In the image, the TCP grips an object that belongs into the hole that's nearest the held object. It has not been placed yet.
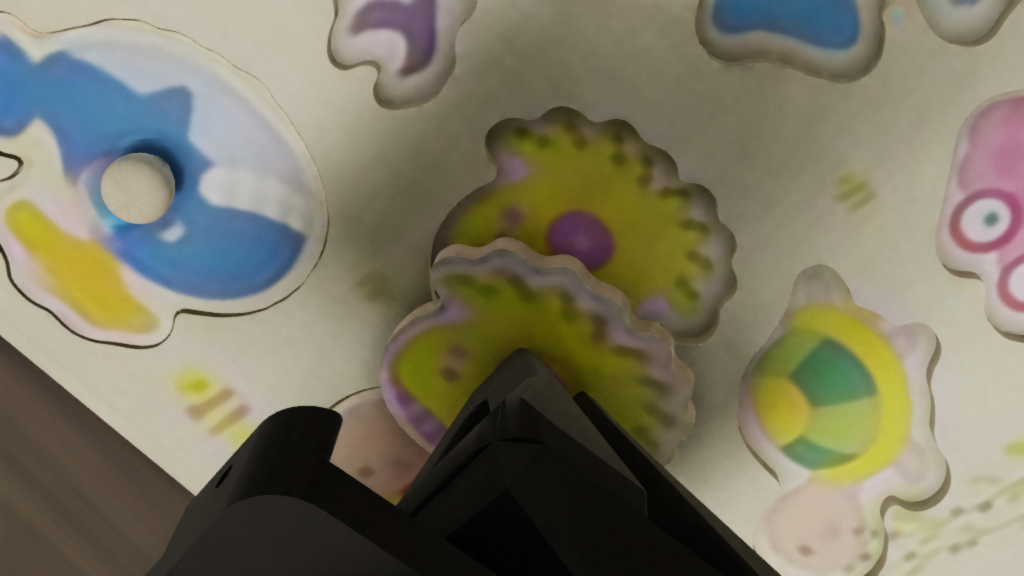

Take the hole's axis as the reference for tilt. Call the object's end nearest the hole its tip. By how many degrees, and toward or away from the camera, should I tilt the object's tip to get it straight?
12 degrees, away from the camera.
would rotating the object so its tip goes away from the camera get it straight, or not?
yes
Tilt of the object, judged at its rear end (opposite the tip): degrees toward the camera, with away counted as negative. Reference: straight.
-12°
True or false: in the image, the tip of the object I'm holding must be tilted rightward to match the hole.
False
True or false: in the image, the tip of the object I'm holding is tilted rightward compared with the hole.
True
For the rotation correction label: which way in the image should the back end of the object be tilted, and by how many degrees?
Right, 9°
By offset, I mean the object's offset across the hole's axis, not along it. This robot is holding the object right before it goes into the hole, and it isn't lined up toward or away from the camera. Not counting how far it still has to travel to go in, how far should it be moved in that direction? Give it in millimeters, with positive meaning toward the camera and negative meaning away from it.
+15.2 mm
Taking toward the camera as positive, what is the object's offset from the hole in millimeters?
-15.2 mm
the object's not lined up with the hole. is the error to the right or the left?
to the left
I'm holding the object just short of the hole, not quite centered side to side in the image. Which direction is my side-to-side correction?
Rightward.
